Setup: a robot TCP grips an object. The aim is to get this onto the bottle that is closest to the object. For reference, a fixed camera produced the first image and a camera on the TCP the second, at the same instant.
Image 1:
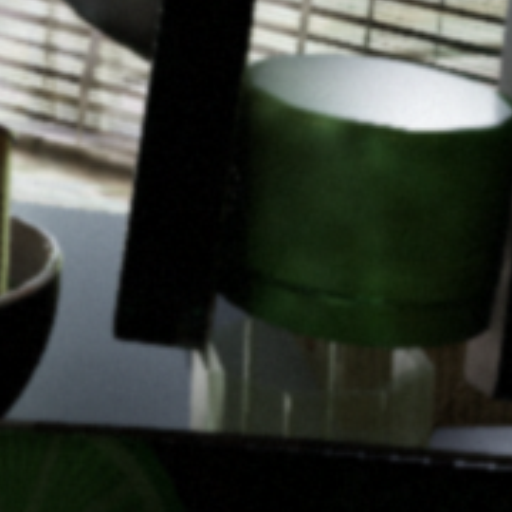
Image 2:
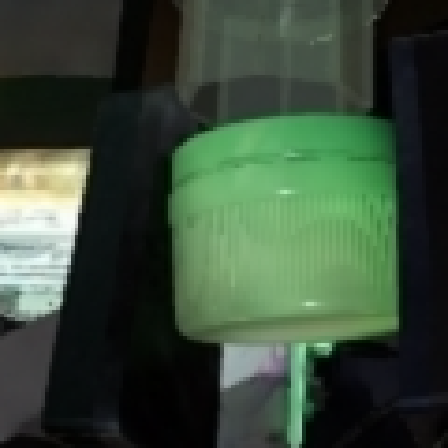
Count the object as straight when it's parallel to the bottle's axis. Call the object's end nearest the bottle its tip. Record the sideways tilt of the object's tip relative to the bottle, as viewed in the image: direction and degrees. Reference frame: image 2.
Left, 5.8°
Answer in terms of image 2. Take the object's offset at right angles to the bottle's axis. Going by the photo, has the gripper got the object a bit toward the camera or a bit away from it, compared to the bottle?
A bit toward the camera, 1.8 mm.
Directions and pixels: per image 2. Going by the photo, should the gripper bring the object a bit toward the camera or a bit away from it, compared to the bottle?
A bit away from the camera, 1.8 mm.
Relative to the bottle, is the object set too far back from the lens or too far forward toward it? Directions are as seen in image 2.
Too far forward toward the lens, 1.8 mm.
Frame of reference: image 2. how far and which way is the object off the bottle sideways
2.6 mm right
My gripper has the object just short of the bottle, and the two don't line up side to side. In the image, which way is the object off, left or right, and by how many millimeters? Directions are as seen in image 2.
Right, 2.6 mm
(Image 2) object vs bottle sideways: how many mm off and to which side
2.6 mm, right
